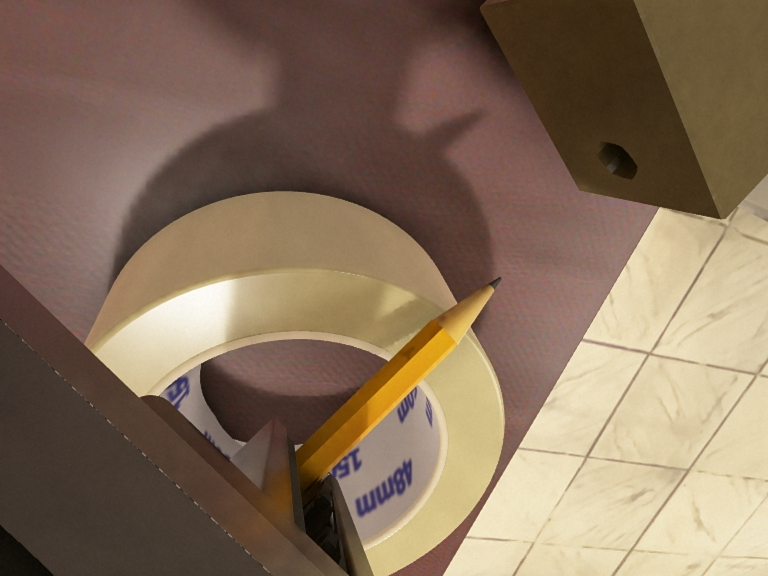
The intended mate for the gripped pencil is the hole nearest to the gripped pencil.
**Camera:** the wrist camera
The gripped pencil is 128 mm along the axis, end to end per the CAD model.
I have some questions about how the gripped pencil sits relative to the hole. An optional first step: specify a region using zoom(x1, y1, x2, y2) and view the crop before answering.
zoom(370, 100, 680, 410)
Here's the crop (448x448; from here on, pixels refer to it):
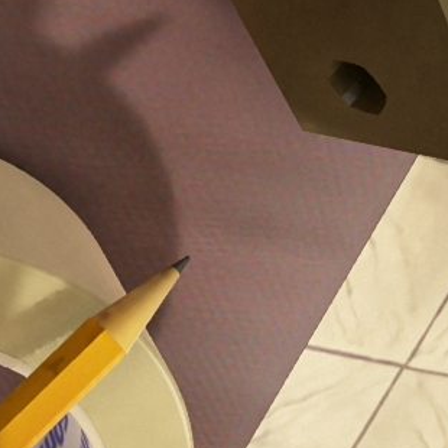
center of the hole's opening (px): [356, 87]
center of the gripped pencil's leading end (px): [189, 256]
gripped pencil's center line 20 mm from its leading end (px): [92, 350]
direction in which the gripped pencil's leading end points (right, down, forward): [0.72, -0.68, 0.11]

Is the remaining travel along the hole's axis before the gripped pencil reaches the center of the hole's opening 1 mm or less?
no
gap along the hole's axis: 34.8 mm
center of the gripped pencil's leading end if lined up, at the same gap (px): [194, 252]
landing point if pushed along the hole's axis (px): [345, 97]

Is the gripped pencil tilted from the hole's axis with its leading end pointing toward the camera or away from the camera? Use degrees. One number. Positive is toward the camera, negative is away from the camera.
-0.5

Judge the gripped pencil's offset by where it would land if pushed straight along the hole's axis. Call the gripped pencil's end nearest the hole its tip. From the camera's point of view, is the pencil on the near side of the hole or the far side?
The far side.

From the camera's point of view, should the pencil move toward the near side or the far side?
Toward the near side.

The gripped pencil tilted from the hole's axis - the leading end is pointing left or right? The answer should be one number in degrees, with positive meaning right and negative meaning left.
1.3
